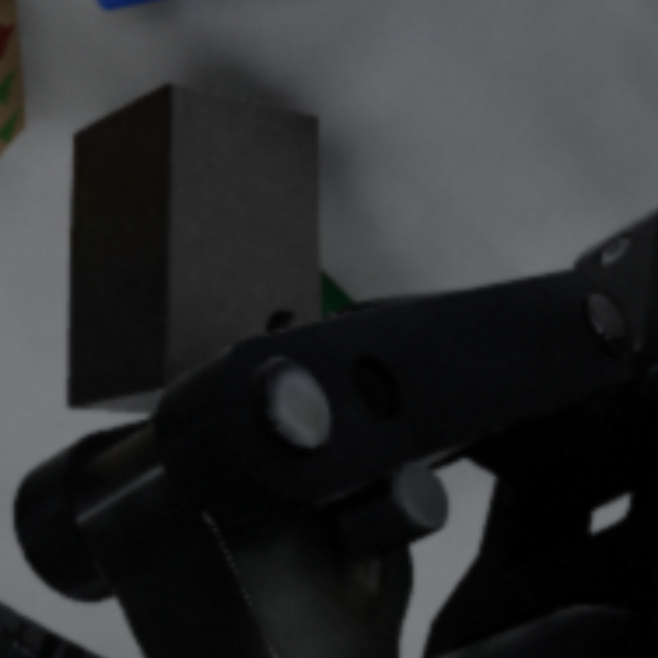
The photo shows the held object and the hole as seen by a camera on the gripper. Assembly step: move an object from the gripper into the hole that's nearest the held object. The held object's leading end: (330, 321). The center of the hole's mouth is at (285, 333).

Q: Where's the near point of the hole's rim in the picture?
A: (266, 337)

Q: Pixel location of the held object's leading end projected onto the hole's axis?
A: (338, 320)

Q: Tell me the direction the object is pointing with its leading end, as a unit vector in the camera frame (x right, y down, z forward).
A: [-0.59, 0.17, 0.79]

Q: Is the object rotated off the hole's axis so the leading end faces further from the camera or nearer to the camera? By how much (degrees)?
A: Unclear from this view: probably between 7.0 deg nearer and 27.0 deg further. I'd look again from closer, or from another side.

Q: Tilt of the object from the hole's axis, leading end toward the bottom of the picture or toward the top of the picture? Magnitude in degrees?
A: Unclear from this view: probably between 35.0 deg up and 1.0 deg up. I'd look again from closer, or from another side.

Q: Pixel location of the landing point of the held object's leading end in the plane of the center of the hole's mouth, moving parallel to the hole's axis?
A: (277, 334)

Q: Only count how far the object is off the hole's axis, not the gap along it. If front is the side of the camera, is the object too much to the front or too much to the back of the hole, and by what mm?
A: Too much to the front, 2.0 mm.

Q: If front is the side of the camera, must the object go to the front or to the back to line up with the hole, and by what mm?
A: To the back, 2.0 mm.
